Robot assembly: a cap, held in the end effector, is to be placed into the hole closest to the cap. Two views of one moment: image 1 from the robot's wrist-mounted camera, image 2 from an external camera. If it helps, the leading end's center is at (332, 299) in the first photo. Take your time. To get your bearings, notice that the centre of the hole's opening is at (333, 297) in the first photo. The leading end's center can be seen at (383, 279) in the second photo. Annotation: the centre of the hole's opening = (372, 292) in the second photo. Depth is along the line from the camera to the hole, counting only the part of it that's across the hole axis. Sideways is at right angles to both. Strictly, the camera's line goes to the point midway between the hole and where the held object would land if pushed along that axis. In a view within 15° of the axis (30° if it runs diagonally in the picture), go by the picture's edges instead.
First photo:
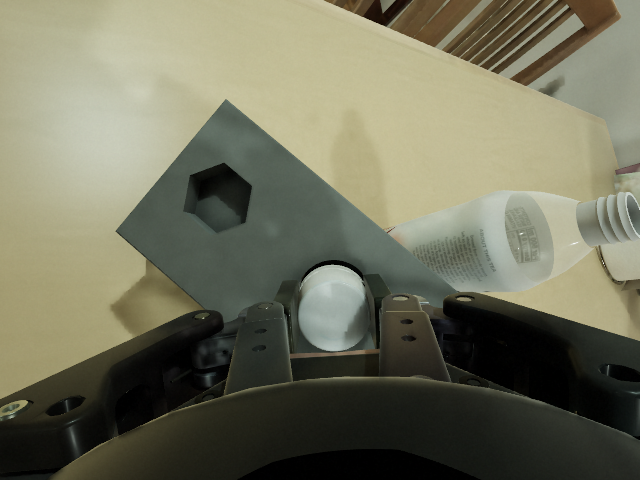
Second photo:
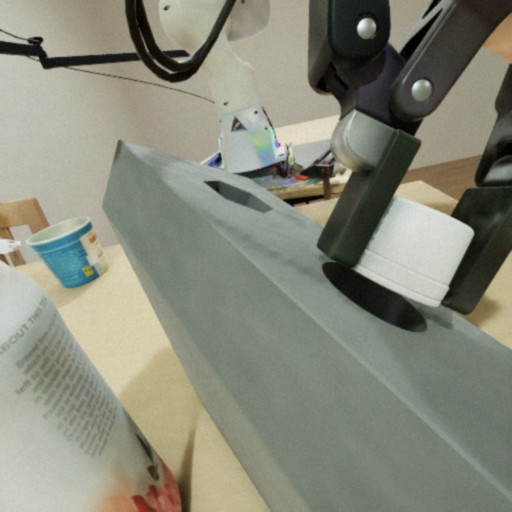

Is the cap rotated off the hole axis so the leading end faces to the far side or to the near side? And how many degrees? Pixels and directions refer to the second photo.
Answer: near side, 7°

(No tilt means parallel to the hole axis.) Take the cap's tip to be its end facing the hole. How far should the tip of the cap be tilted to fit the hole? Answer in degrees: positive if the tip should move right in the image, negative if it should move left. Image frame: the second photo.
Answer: -5°

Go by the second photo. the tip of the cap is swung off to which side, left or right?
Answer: right
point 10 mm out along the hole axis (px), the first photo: (333, 301)
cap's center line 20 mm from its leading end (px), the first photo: (333, 314)
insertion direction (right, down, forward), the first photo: [0.04, 0.02, 1.00]
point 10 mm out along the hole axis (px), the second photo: (390, 267)
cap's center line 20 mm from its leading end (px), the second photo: (416, 221)
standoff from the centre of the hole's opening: 5.5 mm
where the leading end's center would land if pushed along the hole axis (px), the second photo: (374, 293)
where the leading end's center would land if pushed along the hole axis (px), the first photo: (332, 297)
